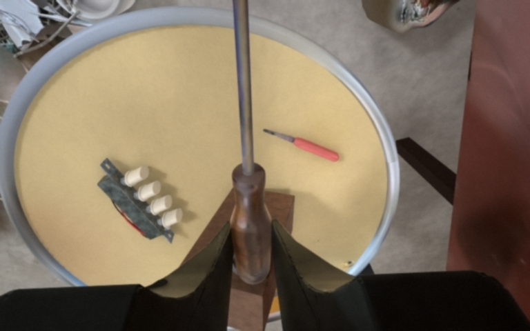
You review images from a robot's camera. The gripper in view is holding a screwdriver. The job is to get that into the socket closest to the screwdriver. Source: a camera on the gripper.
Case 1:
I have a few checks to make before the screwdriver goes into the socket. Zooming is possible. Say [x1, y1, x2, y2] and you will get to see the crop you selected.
[140, 121, 350, 331]
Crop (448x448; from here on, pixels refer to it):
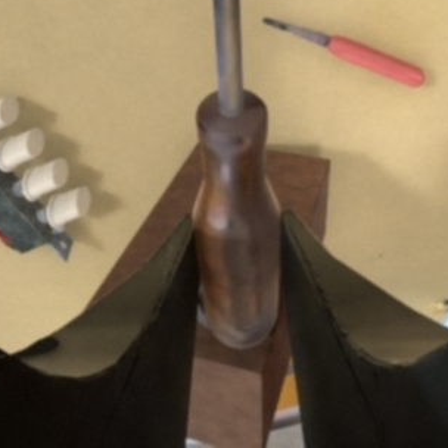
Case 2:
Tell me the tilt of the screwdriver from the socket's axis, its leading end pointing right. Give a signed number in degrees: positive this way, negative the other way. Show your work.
Leading end at [241, 320]
50 mm back along its center line: [236, 216]
If it were straight, that would be at [237, 186]
The difference has a component of 1.9 px left
At about 4.13 px/mm, that's 1.9 / 4.13 = 0.5 mm
Its back end leans asin(0.5 / 50) = 1° that way, so its leading end points right
Final answer: 1
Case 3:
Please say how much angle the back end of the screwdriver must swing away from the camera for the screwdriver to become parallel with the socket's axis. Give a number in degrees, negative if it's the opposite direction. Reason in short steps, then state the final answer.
If it were straight, the screwdriver would be seen about 39° from end-on
It's seen about 27° from end-on
Its back end leans 39 - 27 = 12° closer to the camera, so its leading end points farther from the camera
Final answer: 12
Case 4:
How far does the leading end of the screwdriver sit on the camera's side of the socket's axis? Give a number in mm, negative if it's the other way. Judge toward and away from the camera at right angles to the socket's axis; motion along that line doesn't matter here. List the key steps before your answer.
Leading end at [241, 320], socket at [233, 297]
Gap along the axis ≈ 4.9 mm
Pushed straight in, it lands at [242, 331]
Its miss has a component of 34.0 px closer to the camera
Scale that way ≈ 2.69 px/mm
Offset = 34.0 / 2.69 = 12.6 mm
Final answer: 12.6
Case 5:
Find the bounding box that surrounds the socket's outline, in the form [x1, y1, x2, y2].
[198, 272, 266, 326]
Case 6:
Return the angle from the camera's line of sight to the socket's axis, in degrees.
41
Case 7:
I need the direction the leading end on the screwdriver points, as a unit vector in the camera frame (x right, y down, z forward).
[-0.01, 0.75, 0.66]
